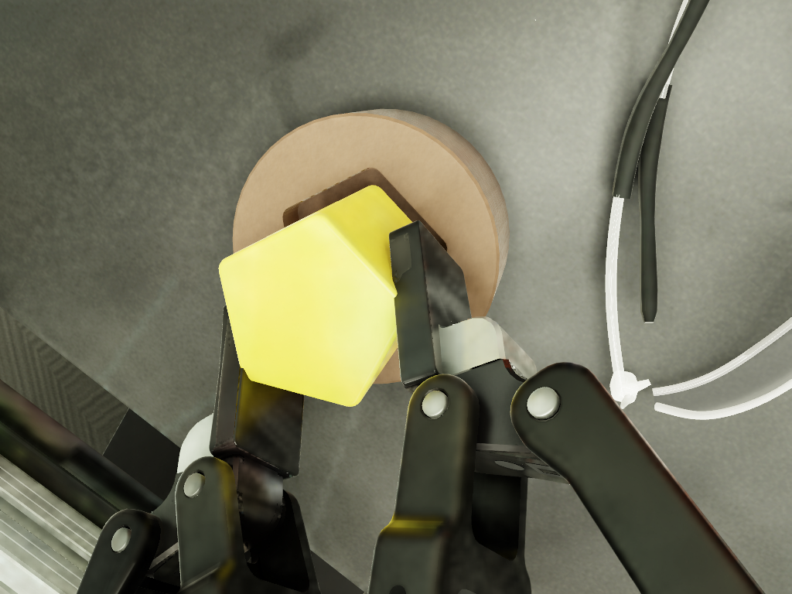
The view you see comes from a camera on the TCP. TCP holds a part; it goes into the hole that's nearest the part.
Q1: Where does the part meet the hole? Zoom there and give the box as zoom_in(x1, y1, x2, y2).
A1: zoom_in(210, 70, 550, 410)
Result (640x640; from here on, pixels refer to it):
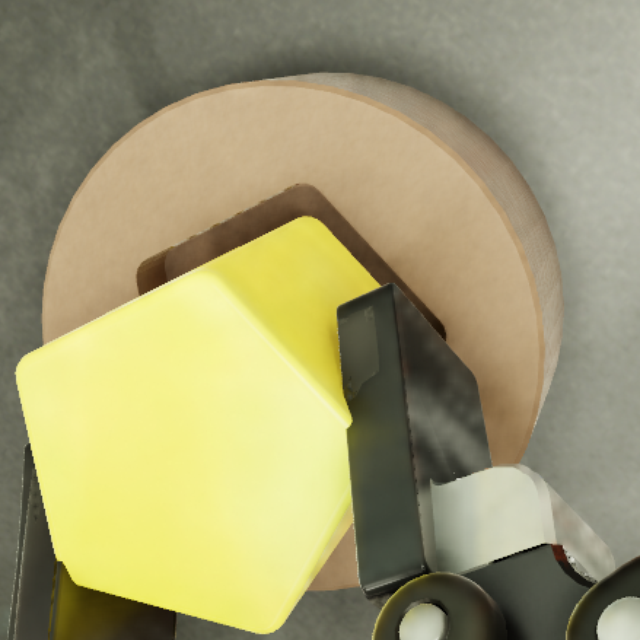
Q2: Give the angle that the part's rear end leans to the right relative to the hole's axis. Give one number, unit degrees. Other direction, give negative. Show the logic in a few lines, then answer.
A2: Leading end at [289, 370]
30 mm back along its center line: [212, 437]
If it were straight, that would be at [215, 435]
The difference has a component of 3.2 px to the left
At about 8.42 px/mm, that's 3.2 / 8.42 = 0.4 mm
Its rear end leans asin(0.4 / 30) = 1° that way, so its leading end points to the right
Final answer: -1
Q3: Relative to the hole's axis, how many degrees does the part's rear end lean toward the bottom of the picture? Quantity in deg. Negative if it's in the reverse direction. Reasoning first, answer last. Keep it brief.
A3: Leading end at [289, 370]
30 mm back along its center line: [212, 437]
If it were straight, that would be at [215, 435]
The difference has a component of 2.9 px toward the bottom of the picture
At about 8.46 px/mm, that's 2.9 / 8.46 = 0.3 mm
Its rear end leans asin(0.3 / 30) = 1° that way, so its leading end points toward the top of the picture
Final answer: 1
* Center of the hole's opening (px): [281, 350]
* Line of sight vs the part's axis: 23°
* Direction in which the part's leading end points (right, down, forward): [0.25, -0.29, 0.92]
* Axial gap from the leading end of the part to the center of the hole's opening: 9.1 mm
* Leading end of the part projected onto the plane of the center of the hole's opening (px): [307, 354]
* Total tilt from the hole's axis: 1°
